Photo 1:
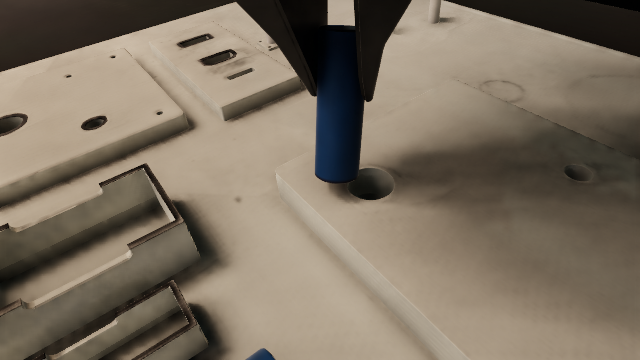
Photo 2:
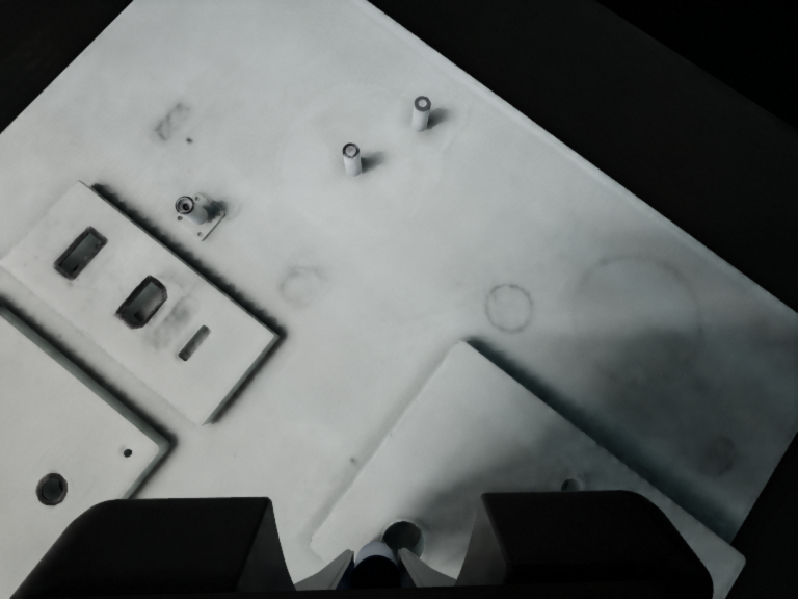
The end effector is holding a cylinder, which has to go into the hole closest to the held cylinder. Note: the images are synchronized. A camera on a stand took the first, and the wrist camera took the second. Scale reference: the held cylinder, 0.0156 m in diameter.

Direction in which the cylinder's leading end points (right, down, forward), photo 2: [-0.06, 0.42, 0.91]
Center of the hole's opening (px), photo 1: (370, 183)
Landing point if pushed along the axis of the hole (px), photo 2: (375, 557)
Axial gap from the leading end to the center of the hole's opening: 6 mm
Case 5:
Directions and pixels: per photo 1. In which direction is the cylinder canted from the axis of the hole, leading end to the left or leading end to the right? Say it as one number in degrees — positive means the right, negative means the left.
-5
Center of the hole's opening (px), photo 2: (403, 543)
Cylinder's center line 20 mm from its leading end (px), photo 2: (375, 571)
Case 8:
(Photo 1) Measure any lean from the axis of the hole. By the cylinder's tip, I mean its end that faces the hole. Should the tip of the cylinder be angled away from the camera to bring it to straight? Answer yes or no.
yes
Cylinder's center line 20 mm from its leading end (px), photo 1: (339, 120)
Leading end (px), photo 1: (336, 174)
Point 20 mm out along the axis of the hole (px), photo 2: (405, 567)
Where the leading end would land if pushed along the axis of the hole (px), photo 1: (337, 187)
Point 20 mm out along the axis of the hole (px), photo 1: (371, 138)
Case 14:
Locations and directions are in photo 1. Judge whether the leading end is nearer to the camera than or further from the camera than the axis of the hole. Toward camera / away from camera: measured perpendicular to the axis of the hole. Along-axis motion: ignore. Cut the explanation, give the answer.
Nearer
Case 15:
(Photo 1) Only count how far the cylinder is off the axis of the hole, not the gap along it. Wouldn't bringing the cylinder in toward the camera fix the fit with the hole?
No
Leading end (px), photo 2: (375, 564)
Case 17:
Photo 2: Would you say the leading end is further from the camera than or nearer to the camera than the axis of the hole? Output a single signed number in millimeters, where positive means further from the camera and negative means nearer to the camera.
4
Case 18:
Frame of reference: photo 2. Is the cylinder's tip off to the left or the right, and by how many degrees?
The left, 2°
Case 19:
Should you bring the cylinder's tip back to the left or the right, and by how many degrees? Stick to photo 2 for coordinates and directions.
The right, 2°
